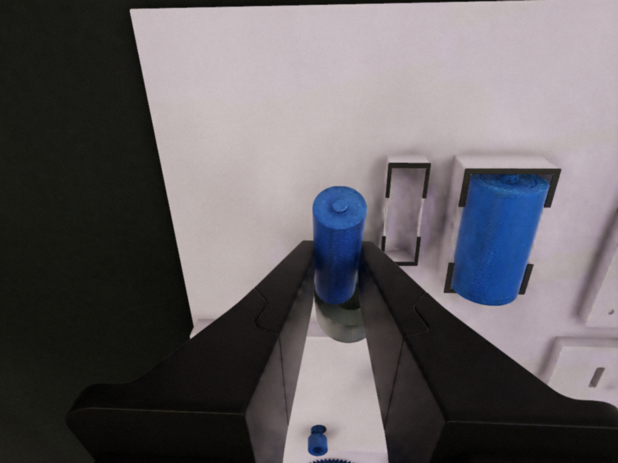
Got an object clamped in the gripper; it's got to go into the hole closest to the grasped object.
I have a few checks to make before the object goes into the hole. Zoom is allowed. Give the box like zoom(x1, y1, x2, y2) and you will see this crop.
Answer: zoom(240, 220, 380, 360)
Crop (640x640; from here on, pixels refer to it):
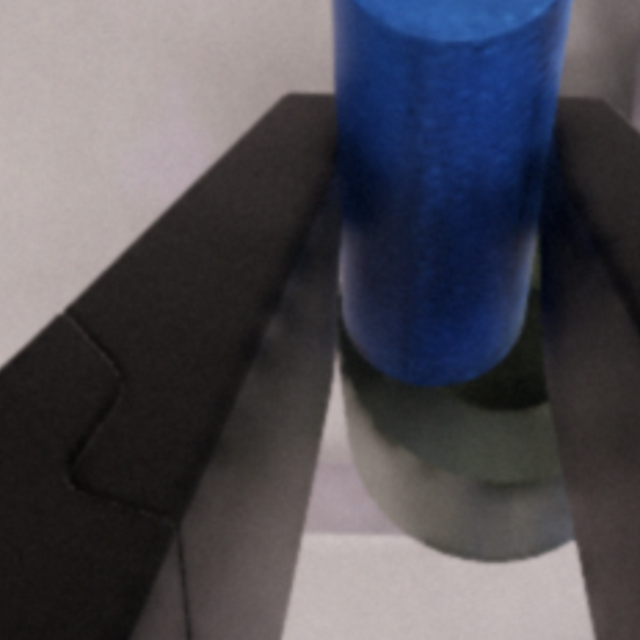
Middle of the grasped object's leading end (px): (432, 306)
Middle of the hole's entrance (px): (501, 318)
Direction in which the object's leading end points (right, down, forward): [0.03, 0.55, 0.84]
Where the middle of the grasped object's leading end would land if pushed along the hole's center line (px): (432, 323)

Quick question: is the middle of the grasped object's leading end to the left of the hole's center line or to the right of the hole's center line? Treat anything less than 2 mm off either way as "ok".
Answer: Left

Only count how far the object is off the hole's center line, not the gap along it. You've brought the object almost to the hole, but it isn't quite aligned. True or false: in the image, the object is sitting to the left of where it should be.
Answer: True

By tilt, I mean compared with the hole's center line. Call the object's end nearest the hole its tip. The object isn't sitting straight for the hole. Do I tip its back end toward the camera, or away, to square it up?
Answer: Toward

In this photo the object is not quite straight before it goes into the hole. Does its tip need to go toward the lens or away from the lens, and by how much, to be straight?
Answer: Away from the lens, 6°

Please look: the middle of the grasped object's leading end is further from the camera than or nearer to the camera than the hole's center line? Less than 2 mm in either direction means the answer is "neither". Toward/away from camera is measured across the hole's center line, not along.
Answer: neither
